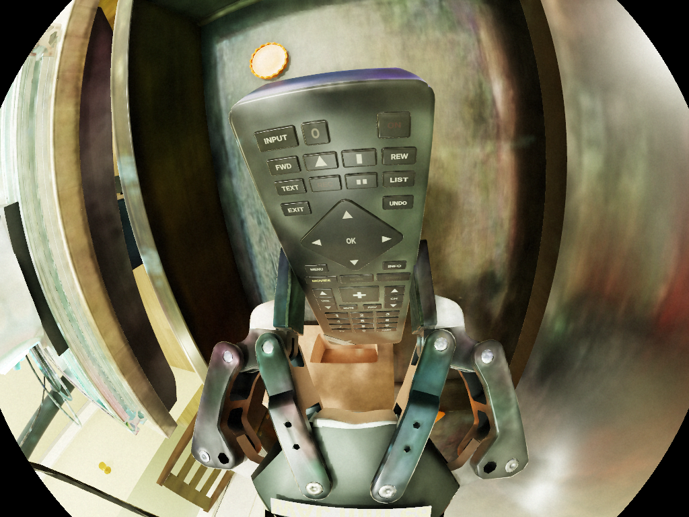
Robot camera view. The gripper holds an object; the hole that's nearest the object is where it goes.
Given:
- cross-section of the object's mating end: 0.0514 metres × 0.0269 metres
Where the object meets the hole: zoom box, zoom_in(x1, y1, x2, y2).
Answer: zoom_in(160, 50, 510, 400)
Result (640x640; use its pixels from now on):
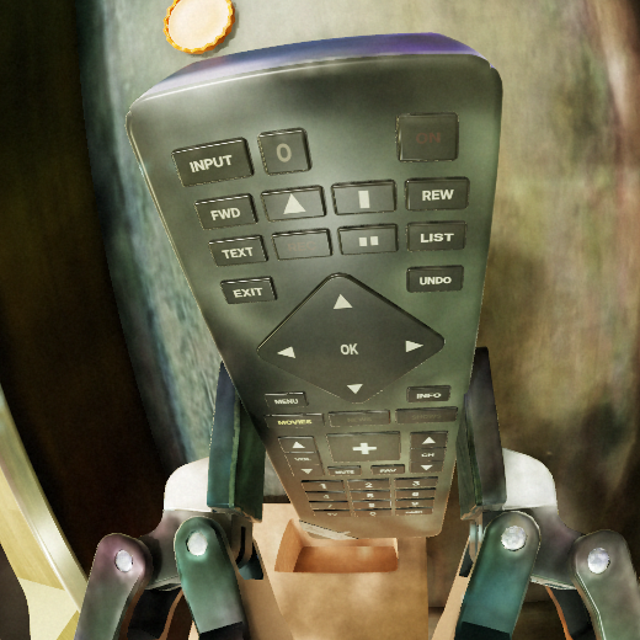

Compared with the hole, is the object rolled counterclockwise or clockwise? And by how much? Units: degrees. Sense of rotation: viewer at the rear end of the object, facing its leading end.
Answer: Counterclockwise, 1°

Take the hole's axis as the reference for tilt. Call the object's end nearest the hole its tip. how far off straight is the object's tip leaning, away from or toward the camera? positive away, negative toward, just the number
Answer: +13°

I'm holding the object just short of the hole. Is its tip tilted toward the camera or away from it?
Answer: Away from the camera.

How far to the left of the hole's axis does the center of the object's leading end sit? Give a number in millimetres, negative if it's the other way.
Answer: -18

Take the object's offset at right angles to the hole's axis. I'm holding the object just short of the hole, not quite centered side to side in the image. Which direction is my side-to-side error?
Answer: Rightward.

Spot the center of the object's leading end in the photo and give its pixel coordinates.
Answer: (374, 508)

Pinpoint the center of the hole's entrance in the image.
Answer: (337, 544)

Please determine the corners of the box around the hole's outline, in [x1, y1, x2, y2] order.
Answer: [275, 516, 397, 573]

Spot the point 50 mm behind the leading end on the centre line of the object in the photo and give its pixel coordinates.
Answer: (365, 447)

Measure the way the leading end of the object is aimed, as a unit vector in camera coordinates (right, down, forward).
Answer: [0.12, 0.61, 0.78]

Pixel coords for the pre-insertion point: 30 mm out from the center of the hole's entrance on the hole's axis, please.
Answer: (326, 506)

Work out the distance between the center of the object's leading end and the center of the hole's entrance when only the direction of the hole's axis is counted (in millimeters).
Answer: 24 mm

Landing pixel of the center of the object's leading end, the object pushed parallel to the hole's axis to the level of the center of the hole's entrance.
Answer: (379, 539)

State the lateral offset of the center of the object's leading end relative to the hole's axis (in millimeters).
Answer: 18 mm
